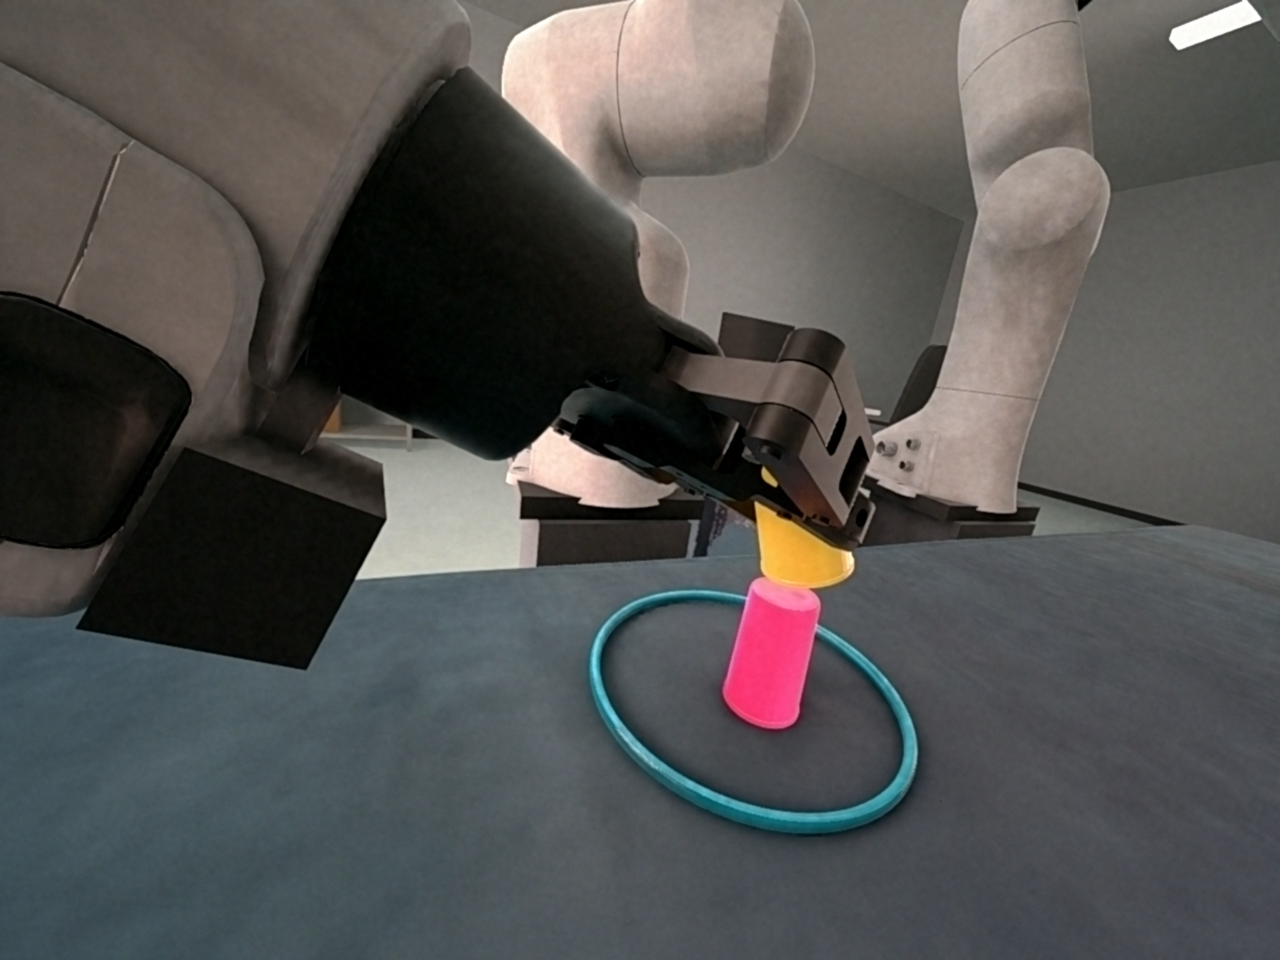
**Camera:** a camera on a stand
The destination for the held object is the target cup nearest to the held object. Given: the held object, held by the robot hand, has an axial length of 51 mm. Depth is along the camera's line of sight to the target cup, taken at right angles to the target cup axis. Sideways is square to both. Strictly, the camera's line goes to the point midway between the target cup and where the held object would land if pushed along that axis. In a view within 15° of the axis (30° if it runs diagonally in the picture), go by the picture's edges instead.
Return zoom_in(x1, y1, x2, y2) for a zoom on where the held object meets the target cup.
zoom_in(710, 500, 870, 660)
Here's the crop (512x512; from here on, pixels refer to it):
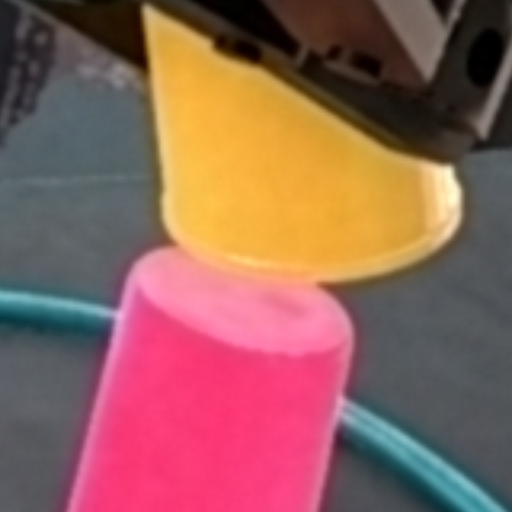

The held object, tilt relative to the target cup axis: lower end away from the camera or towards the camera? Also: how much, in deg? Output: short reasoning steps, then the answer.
If it were straight, the held object would be seen about 69° from end-on
It's seen about 60° from end-on
Its top leans 69 - 60 = 9° towards the camera, so its lower end points away from the camera
So: 9 degrees away

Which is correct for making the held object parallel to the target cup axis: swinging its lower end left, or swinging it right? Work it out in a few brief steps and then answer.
Lower end at [307, 206]
10 mm back along its center line: [299, 139]
If it were straight, that would be at [324, 138]
The difference has a component of 23.2 px left
At about 8.14 px/mm, that's 23.2 / 8.14 = 2.9 mm
Its top leans asin(2.9 / 10) = 17° that way, so its lower end points right
So: left

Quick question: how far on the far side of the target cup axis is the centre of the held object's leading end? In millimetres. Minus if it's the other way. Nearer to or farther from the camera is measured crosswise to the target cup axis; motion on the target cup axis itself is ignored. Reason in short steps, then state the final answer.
Lower end at [307, 206], target cup at [242, 291]
Gap along the axis ≈ 9.7 mm
Pushed straight on, it lands at [290, 271]
Its miss has a component of 33.0 px away from the camera
Scale that way ≈ 3.13 px/mm
Offset = 33.0 / 3.13 = 10.5 mm
So: 10.5
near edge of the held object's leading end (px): [298, 283]
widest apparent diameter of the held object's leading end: 296 px
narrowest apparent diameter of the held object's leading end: 140 px
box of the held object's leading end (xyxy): [164, 142, 460, 282]
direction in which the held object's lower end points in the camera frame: [0.20, 0.94, 0.28]
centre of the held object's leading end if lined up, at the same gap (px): [258, 224]
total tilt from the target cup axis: 19 degrees
